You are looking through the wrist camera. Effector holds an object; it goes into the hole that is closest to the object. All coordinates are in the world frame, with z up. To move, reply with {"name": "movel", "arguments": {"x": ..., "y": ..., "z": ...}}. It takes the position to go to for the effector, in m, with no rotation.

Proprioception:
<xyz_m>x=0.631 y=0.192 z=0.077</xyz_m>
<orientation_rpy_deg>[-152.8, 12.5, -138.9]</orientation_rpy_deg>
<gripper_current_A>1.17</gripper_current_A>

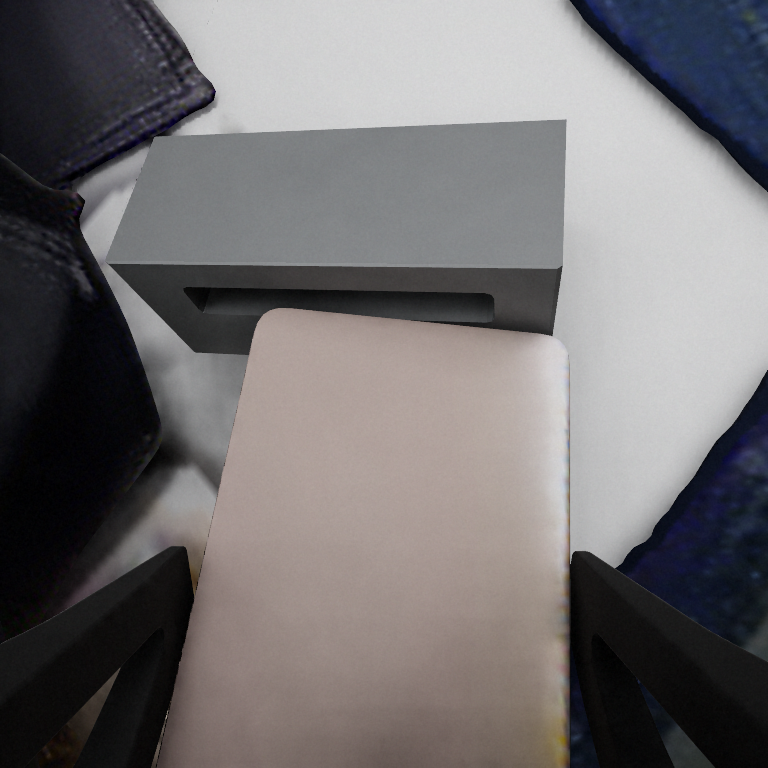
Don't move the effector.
{"name": "movel", "arguments": {"x": 0.631, "y": 0.192, "z": 0.077}}
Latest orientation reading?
[-152.8, 12.5, -138.9]
